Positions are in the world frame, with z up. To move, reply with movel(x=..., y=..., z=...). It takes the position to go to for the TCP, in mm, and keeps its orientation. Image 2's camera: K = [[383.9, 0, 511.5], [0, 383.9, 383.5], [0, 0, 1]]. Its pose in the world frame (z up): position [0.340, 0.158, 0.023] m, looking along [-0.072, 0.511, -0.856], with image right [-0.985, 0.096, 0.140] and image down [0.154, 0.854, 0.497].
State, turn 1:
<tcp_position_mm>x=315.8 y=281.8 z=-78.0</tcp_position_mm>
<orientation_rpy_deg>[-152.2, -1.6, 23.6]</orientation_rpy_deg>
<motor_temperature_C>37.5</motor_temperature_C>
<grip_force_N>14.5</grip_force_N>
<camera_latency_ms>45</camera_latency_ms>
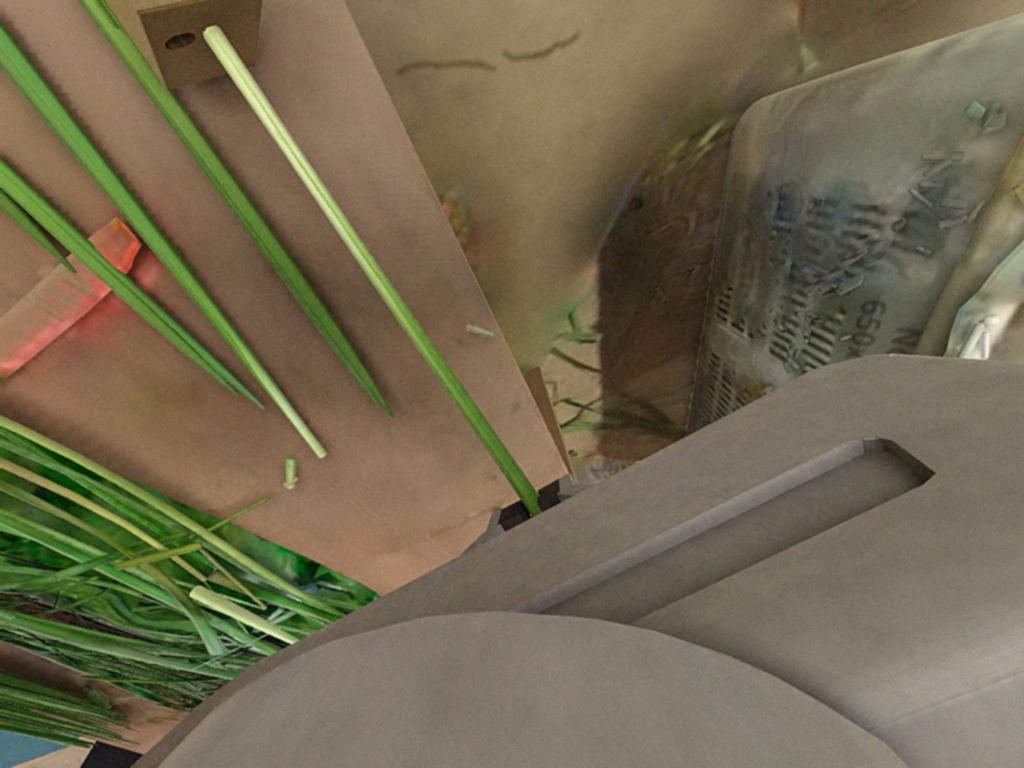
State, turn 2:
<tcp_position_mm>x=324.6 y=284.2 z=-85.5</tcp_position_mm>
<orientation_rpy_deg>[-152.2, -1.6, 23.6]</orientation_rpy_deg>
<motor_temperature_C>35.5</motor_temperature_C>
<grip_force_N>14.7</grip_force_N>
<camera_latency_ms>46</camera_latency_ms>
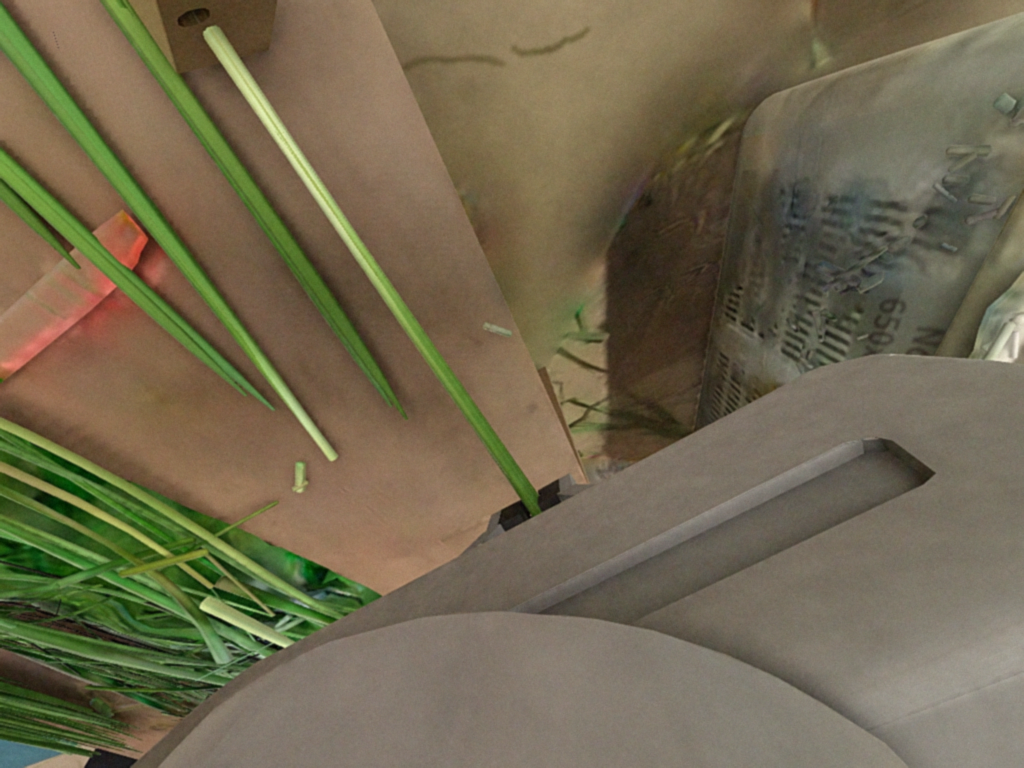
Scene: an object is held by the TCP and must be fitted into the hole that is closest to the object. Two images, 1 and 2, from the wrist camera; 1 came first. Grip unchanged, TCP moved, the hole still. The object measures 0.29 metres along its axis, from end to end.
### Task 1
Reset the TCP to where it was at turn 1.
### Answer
movel(x=315.8, y=281.8, z=-78.0)
